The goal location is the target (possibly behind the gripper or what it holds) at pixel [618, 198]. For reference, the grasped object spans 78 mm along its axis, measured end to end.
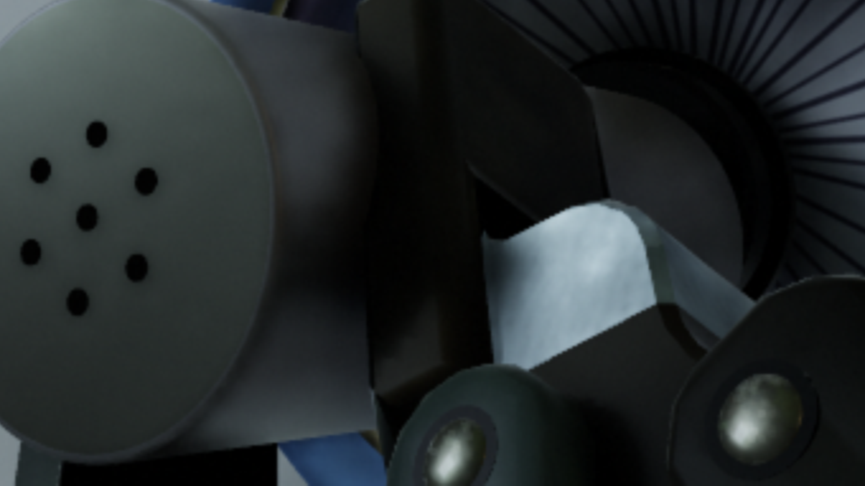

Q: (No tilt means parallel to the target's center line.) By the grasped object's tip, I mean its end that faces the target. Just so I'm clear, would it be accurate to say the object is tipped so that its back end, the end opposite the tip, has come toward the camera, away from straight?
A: No
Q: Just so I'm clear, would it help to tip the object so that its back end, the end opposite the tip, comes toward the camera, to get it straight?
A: Yes
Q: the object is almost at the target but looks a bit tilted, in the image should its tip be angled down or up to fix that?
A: its tip should be angled up.
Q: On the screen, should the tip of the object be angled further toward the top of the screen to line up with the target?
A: Yes
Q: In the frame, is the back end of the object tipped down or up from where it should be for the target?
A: up
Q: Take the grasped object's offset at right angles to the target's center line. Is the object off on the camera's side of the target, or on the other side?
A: the other side
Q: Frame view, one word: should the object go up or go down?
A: up
